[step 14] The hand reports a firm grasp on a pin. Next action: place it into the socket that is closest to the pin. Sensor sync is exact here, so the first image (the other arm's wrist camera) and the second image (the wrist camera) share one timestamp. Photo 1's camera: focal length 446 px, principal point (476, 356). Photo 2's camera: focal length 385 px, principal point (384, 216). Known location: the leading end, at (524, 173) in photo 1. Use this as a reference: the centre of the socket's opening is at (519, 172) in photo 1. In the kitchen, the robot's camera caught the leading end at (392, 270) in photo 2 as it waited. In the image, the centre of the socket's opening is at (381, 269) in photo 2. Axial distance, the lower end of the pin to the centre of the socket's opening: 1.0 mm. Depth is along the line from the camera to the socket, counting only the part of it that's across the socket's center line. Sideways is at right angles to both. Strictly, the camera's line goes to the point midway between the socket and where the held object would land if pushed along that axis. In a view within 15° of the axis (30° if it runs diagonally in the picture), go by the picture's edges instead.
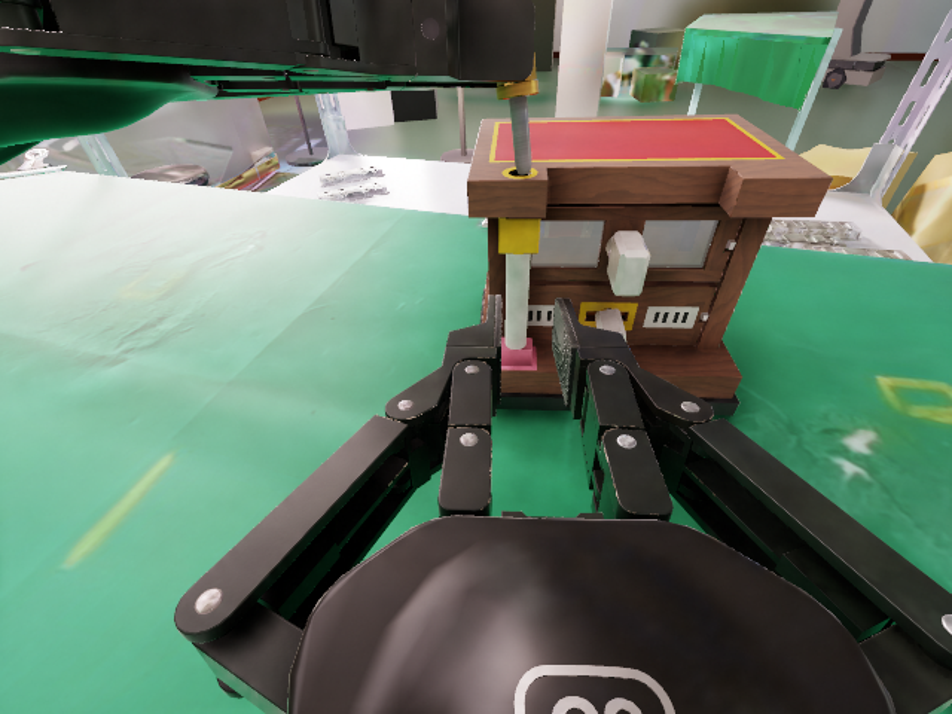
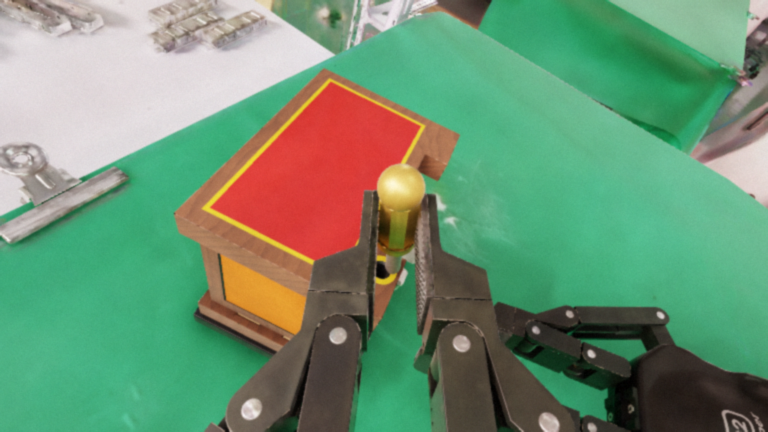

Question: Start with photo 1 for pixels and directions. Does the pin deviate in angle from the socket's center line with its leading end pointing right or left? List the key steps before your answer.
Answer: Leading end at (524, 173)
20 mm back along its center line: (519, 110)
If it were straight, that would be at (526, 111)
The difference has a component of 7.7 px left
At about 3.02 px/mm, that's 7.7 / 3.02 = 2.5 mm
Its back end leans asin(2.5 / 20) = 7° that way, so its leading end points right
Final answer: Right
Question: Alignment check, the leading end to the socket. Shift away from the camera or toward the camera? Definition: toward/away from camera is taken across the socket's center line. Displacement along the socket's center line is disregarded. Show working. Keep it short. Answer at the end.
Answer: Photo 1: leading end at (524, 173), socket at (519, 172)
Photo 2: leading end at (392, 270), socket at (381, 269)
Let g be the gap along the axis, d the offset away from photo 1's camera, and s the offset to the right in photo 1
s ≈ 1.7 mm
In photo 1 it looks -0.3 mm out along the axis: 0.95 g + 0.32 d = -0.3
In photo 2 it looks 4.0 mm across the axis (right is positive): -1.0 d - 0.04 s = 4.0
Solving: g = 1.1 mm, d = -4.1 mm
Final answer: Away
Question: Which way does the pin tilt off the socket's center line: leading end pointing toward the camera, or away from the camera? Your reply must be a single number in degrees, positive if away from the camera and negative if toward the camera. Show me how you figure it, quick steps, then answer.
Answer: Leading end at (524, 173)
20 mm back along its center line: (519, 110)
If it were straight, that would be at (526, 111)
The difference has a component of 2.9 px away from the camera
At about 0.72 px/mm, that's 2.9 / 0.72 = 4.0 mm
Its back end leans asin(4.0 / 20) = 12° that way, so its leading end points toward the camera
Final answer: -12
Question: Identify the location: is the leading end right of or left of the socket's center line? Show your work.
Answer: Leading end at (524, 173), socket at (519, 172)
Gap along the axis ≈ 1.0 mm
Pushed straight in, it lands at (524, 176)
Its miss has a component of 4.6 px right
Scale that way ≈ 2.76 px/mm
Offset = 4.6 / 2.76 = 1.7 mm
Final answer: Right
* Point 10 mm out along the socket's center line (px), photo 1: (520, 143)
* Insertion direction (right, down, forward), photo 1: [0.03, 0.76, 0.65]
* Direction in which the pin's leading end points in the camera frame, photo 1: [0.14, 0.87, 0.47]
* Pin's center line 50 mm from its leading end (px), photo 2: (400, 194)
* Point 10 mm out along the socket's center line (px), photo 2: (388, 257)
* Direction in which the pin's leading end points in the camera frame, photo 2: [-0.03, 0.56, 0.83]
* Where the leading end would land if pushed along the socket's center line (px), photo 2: (391, 271)
